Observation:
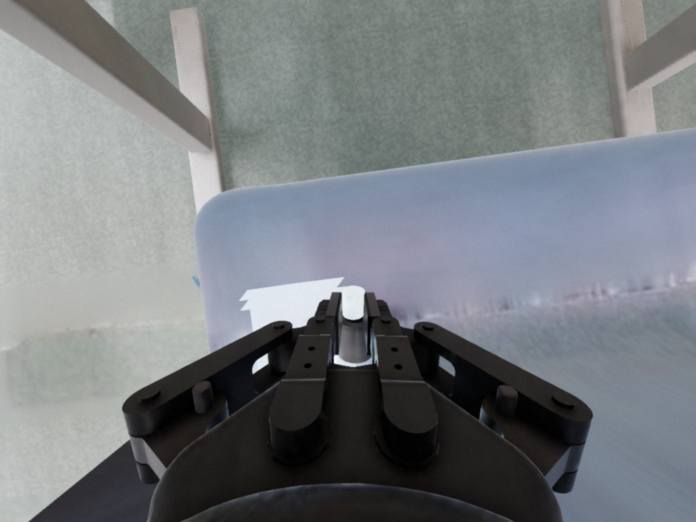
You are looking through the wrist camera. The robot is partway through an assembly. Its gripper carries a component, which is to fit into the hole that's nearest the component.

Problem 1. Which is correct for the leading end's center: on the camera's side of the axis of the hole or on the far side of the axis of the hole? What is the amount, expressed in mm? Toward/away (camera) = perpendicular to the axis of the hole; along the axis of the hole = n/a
8.2 mm to the camera's side
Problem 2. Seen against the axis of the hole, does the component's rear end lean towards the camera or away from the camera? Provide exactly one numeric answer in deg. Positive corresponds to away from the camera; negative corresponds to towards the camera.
-1.0
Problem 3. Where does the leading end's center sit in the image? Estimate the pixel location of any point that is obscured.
(353, 314)
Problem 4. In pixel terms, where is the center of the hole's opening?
(355, 316)
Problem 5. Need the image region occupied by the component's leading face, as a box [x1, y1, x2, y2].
[342, 309, 363, 320]
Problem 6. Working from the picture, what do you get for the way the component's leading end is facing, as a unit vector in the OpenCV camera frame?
[0.00, 0.94, 0.33]
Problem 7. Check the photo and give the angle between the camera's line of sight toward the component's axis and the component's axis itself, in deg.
57.9
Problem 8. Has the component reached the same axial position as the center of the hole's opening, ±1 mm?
No
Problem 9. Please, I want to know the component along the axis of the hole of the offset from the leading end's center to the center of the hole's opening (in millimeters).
6.6
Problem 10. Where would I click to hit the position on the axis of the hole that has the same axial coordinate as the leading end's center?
(355, 308)
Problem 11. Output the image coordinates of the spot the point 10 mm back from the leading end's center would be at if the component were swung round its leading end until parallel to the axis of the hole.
(353, 300)
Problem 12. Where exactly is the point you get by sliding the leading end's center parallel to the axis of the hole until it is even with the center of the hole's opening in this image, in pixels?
(353, 323)
